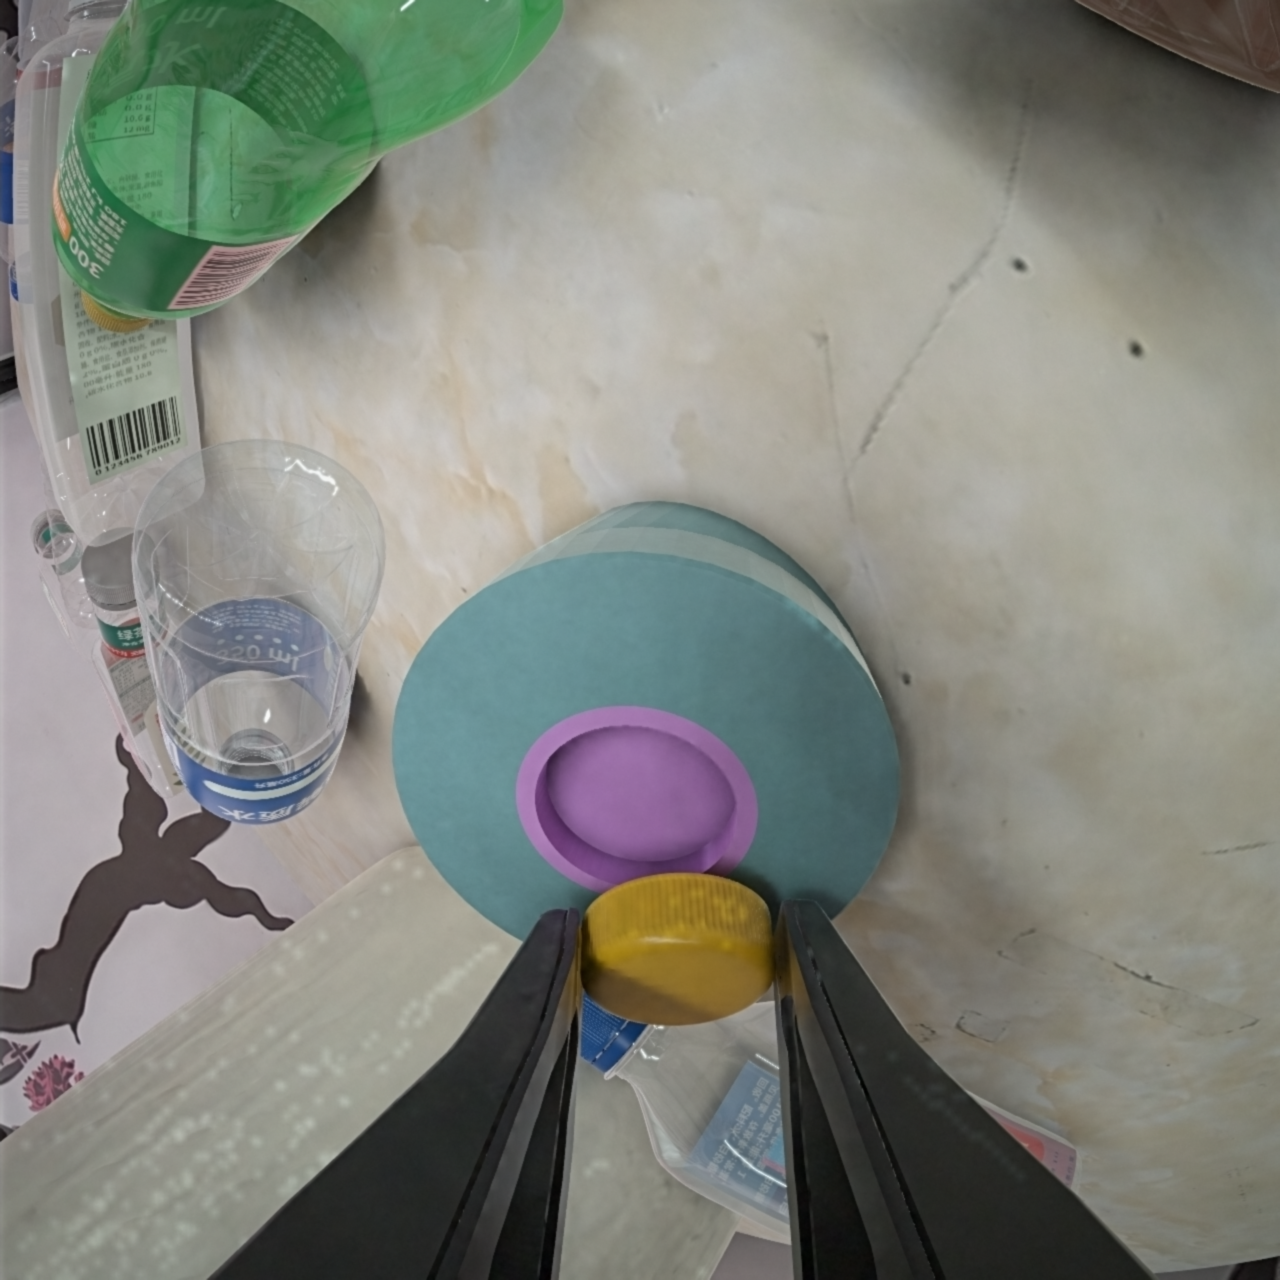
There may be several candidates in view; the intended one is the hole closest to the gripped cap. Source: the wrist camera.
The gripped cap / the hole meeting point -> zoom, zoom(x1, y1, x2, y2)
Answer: zoom(420, 580, 880, 1040)
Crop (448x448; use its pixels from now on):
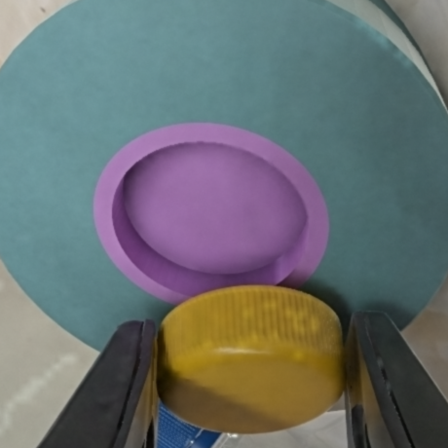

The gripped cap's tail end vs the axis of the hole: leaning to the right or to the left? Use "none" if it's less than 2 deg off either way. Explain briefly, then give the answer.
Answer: Leading end at (249, 340)
10 mm back along its center line: (251, 392)
If it were straight, that would be at (243, 386)
The difference has a component of 9.5 px to the right
At about 6.6 px/mm, that's 9.5 / 6.6 = 1.4 mm
Its tail end leans asin(1.4 / 10) = 8° that way, so its leading end points to the left
Answer: Right

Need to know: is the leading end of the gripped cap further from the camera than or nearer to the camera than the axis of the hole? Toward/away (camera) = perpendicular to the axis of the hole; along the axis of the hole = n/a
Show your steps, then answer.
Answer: Leading end at (249, 340), hole at (208, 228)
Gap along the axis ≈ 6.3 mm
Pushed straight in, it lands at (252, 313)
Its miss has a component of 77.6 px further from the camera
Scale that way ≈ 4.55 px/mm
Offset = 77.6 / 4.55 = 17.1 mm
Answer: Further

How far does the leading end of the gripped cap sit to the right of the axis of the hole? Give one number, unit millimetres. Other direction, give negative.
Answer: +9.4

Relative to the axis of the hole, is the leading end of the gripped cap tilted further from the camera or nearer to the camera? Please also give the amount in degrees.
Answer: 8 deg nearer

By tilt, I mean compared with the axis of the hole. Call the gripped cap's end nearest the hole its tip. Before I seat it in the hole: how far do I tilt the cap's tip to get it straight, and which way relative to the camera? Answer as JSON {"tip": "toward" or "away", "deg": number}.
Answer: {"tip": "away", "deg": 8}
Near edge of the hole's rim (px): (219, 143)
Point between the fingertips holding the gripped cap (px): (253, 353)
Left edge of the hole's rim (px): (111, 210)
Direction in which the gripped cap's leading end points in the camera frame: [0.00, -0.51, 0.86]
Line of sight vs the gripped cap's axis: 56 deg
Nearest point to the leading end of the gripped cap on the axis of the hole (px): (202, 253)
